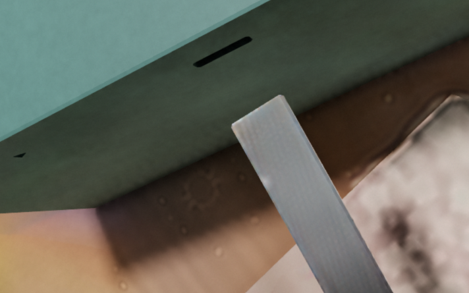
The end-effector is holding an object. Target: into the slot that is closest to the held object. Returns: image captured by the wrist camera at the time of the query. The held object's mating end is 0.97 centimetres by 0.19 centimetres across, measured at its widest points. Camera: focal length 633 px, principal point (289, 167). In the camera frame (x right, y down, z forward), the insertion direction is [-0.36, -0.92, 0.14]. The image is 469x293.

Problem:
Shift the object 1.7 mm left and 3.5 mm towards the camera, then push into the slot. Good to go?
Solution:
Not yet. That move goes the wrong way. Swing the object's rear end 8° left and 8° towards the camera, pivoting on its leading end. Move the object 1.7 mm left and 3.5 mm away from the camera. Then guide it straight in.

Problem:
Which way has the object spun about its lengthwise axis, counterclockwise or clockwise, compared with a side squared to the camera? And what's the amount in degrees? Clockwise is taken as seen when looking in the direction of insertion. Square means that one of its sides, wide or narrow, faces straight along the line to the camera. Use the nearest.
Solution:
counterclockwise, 15°
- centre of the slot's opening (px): (222, 52)
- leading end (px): (255, 109)
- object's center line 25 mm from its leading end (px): (335, 250)
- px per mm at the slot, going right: 6.2
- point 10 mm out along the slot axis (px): (243, 108)
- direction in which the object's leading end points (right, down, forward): [-0.49, -0.87, 0.00]
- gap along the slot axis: 11.7 mm
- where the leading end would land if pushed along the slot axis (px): (229, 41)
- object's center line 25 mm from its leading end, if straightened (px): (314, 262)
